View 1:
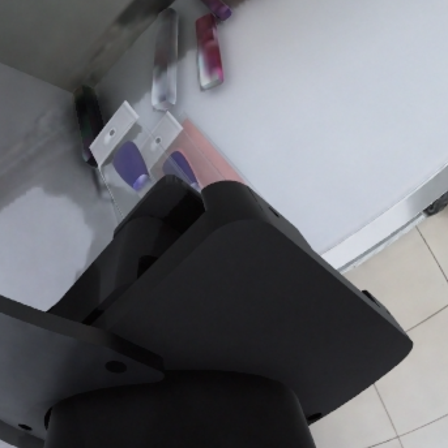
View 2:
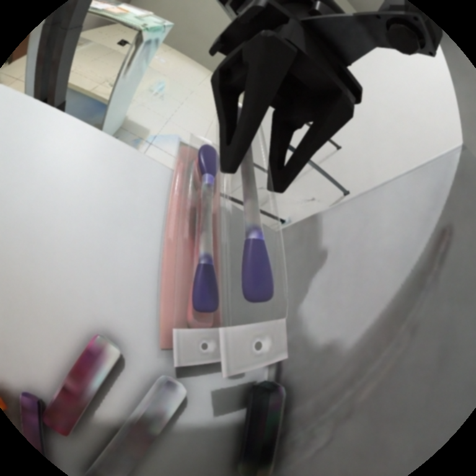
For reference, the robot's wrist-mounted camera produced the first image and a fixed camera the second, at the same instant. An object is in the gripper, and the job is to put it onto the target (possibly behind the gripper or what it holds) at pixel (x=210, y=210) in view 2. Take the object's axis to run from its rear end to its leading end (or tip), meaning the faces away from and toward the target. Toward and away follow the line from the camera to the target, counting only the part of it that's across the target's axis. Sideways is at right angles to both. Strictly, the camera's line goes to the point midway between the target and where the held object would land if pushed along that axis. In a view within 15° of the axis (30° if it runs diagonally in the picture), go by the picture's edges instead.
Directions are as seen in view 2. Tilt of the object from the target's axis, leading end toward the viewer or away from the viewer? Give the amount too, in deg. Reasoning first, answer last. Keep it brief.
If it were straight, the object would be seen about 53° from end-on
It's seen about 48° from end-on
Its rear end leans 53 - 48 = 5° toward the viewer, so its leading end points away from the viewer
Final answer: 5 deg away
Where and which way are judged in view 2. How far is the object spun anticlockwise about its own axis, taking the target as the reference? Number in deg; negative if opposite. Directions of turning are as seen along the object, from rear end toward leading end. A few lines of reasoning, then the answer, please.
Across its leading end, its midline runs from [236, 109] to [257, 367]
Matched to the target, that would run from [240, 111] to [250, 369]
So it's rolled about 3° anticlockwise
Final answer: 3
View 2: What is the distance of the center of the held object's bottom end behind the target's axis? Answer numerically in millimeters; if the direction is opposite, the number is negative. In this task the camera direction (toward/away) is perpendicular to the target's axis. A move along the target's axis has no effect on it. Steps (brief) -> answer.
View 2: leading end at [245, 200], target at [210, 210]
View 1: leading end at [170, 218], target at [221, 234]
Let g be the gap along the axis, d the offset away from view 2's camera, and s the offset downward in view 2
s ≈ 8.6 mm
In view 2 it looks 20.5 mm out along the axis: 0.68 g + 0.73 d - 0.03 s = 20.5
In view 1 it looks -5.8 mm across the axis (down is positive): 1.0 d + 0.04 s = -5.8
Solving: g = 37.1 mm, d = -6.1 mm
Final answer: -6.1
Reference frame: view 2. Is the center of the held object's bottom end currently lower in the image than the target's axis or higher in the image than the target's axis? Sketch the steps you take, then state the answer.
Leading end at [245, 200], target at [210, 210]
Gap along the axis ≈ 36.9 mm
Pushed straight on, it lands at [212, 223]
Its miss has a component of 11.5 px toward the bottom of the picture
Scale that way ≈ 1.34 px/mm
Offset = 11.5 / 1.34 = 8.6 mm
Final answer: Lower
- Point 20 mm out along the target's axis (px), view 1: [201, 232]
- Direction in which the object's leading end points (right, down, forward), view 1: [0.56, 0.31, 0.77]
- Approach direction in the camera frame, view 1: [0.60, 0.22, 0.77]
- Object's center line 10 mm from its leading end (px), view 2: [255, 192]
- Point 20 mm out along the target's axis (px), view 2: [226, 197]
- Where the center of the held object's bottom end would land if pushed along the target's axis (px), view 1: [210, 223]
